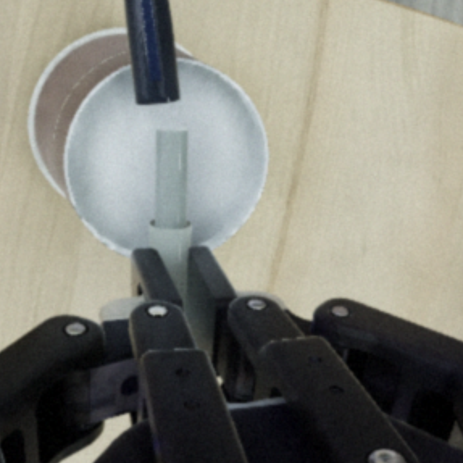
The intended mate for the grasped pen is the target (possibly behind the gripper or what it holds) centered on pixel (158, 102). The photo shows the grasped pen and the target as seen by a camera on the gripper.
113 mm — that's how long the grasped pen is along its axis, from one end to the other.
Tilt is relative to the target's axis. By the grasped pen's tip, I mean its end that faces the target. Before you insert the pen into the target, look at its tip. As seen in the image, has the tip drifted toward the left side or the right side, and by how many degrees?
The right side, 6 degrees
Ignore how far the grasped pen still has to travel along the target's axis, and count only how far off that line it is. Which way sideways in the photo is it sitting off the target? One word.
right
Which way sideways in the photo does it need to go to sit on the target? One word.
left
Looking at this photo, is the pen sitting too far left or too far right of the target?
It's sitting too far right.
